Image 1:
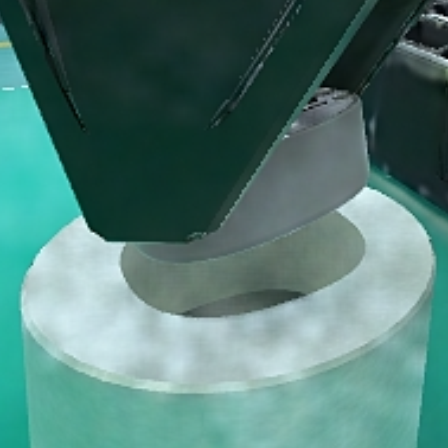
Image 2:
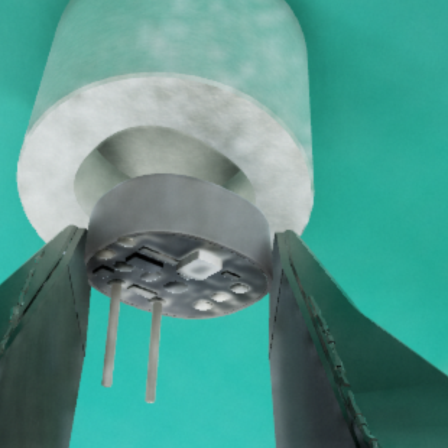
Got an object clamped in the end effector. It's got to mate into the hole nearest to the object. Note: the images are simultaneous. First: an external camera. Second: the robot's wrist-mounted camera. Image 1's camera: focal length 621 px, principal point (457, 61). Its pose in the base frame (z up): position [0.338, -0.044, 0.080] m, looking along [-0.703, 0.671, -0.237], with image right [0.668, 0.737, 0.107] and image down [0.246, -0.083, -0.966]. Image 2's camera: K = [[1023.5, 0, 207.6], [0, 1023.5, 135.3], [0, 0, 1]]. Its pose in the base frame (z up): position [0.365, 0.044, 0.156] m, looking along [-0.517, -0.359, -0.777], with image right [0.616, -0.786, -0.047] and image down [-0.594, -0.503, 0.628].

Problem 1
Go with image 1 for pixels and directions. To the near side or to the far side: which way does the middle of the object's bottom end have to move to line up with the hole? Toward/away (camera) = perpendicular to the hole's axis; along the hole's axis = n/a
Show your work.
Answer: Image 1: leading end at (257, 206), hole at (249, 246)
Image 2: leading end at (180, 217), hole at (164, 195)
Let g be the gap along the axis, d the offset away from image 1's camera, and s the offset to the right in image 1
s ≈ 0.8 mm
In image 1 it looks 4.4 mm out along the axis: 0.86 g + 0.51 d = 4.4
In image 2 it looks 2.8 mm across the axis (right is positive): -0.84 d - 0.54 s = 2.8
Solving: g = 7.4 mm, d = -3.8 mm
Final answer: far side
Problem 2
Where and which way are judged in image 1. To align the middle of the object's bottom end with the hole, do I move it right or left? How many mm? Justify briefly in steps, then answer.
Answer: Leading end at (257, 206), hole at (249, 246)
Gap along the axis ≈ 7.4 mm
Pushed straight in, it lands at (255, 262)
Its miss has a component of 6.8 px right
Scale that way ≈ 8.58 px/mm
Offset = 6.8 / 8.58 = 0.8 mm
Final answer: 0.8 mm left
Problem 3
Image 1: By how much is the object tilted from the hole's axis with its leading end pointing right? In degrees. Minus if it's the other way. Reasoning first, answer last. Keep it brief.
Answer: Leading end at (257, 206)
10 mm back along its center line: (237, 126)
If it were straight, that would be at (260, 126)
The difference has a component of 22.9 px left
At about 9.26 px/mm, that's 22.9 / 9.26 = 2.5 mm
Its tail end leans asin(2.5 / 10) = 14° that way, so its leading end points right
Final answer: 14
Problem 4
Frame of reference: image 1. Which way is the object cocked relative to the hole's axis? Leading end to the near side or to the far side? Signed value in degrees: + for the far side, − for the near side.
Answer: -7
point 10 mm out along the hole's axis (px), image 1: (251, 172)
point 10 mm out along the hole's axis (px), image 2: (159, 240)
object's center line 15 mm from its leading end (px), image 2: (175, 307)
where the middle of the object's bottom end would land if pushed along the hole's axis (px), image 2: (184, 184)
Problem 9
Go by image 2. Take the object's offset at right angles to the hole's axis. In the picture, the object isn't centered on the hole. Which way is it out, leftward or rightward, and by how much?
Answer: Rightward, 2.9 mm
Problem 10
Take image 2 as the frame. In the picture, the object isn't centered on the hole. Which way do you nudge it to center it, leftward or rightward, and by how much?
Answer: Leftward, 2.9 mm
